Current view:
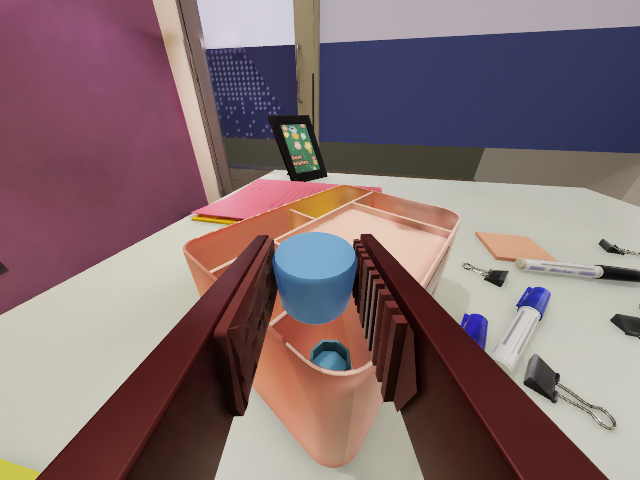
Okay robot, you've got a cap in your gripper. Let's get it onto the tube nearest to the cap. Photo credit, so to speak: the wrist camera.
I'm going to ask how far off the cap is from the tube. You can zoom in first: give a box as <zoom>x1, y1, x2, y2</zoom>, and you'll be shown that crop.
<zoom>220, 220, 410, 410</zoom>
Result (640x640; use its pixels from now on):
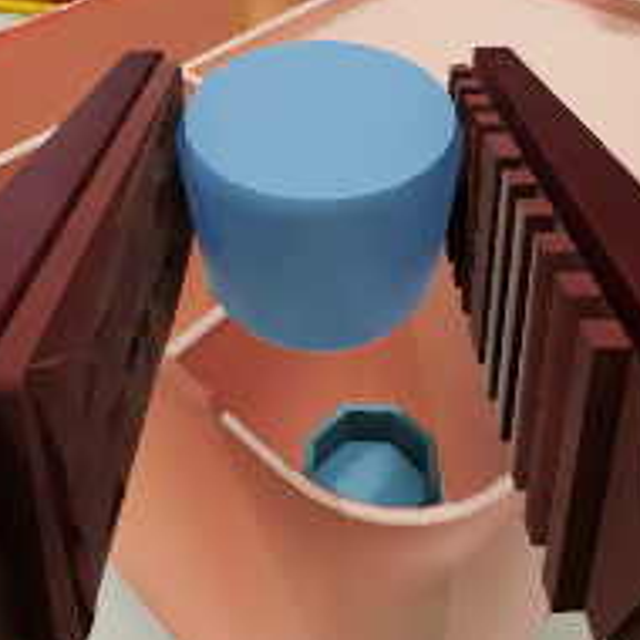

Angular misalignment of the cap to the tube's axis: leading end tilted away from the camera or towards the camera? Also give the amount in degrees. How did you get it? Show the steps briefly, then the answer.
Leading end at (321, 259)
20 mm back along its center line: (320, 115)
If it were straight, that would be at (321, 112)
The difference has a component of 3.0 px towards the camera
At about 5.83 px/mm, that's 3.0 / 5.83 = 0.5 mm
Its top leans asin(0.5 / 20) = 1° that way, so its leading end points away from the camera
Answer: away, 1°
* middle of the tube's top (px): (371, 465)
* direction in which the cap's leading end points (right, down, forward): [-0.01, 0.85, 0.53]
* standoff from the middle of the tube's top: 41.0 mm
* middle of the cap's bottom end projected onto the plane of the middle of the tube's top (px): (321, 467)
